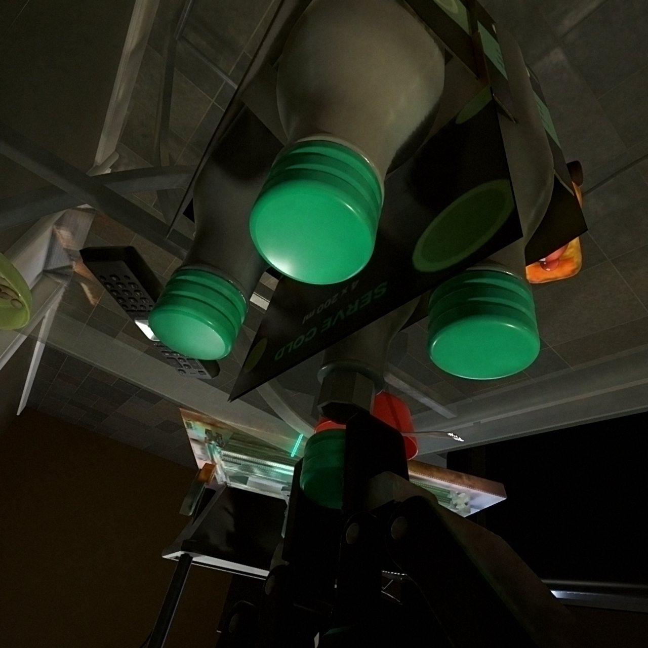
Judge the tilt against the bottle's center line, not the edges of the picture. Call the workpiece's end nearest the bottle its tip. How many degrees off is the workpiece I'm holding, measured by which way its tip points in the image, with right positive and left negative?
-5°
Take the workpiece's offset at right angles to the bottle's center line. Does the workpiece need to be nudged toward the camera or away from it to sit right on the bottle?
Toward it
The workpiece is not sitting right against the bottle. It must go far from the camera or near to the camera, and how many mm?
Near to the camera, by 9 mm.
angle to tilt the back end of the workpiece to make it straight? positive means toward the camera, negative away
-17°
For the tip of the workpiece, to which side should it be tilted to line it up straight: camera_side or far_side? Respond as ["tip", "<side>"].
["tip", "camera_side"]
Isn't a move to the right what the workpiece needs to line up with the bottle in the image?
No
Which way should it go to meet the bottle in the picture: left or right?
Left
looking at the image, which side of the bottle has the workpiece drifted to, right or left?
right
